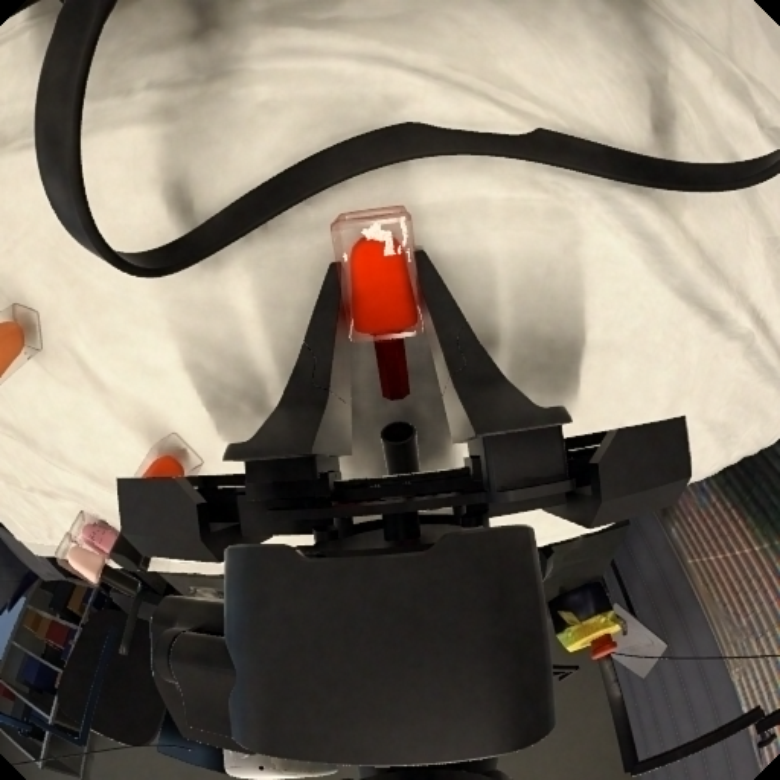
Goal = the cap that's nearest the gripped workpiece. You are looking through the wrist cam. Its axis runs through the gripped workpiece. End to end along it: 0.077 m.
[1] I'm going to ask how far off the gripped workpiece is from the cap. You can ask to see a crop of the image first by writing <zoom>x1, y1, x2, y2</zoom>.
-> <zoom>300, 290, 510, 500</zoom>
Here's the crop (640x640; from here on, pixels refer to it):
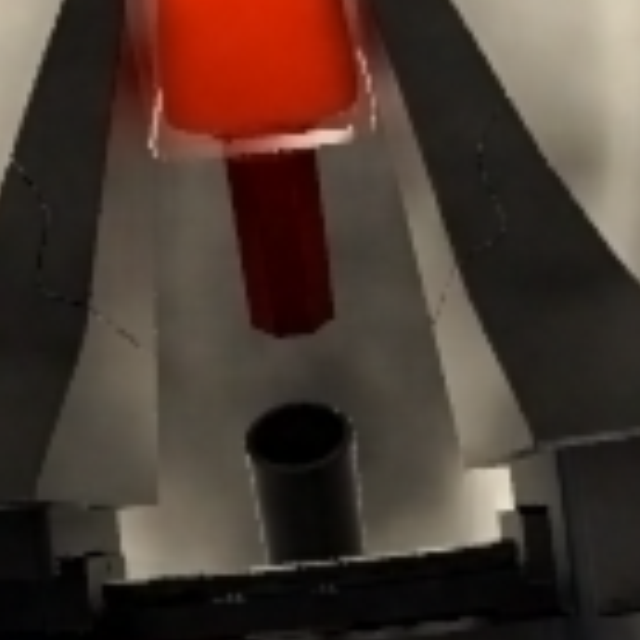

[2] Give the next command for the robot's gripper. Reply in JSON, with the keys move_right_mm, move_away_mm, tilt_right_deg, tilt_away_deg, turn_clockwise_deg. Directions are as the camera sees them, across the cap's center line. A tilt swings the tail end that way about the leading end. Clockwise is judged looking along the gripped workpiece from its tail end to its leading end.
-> {"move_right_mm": -1.9, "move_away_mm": -2.0, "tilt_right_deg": 0, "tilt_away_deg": 1, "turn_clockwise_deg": 0}
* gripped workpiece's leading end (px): [292, 312]
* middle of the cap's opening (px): [298, 434]
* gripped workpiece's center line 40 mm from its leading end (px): [256, 52]
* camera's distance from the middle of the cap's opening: 17.2 cm
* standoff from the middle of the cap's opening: 21 mm
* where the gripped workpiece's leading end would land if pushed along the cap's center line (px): [309, 424]
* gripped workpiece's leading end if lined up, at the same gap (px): [280, 321]
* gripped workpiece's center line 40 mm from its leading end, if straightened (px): [253, 51]
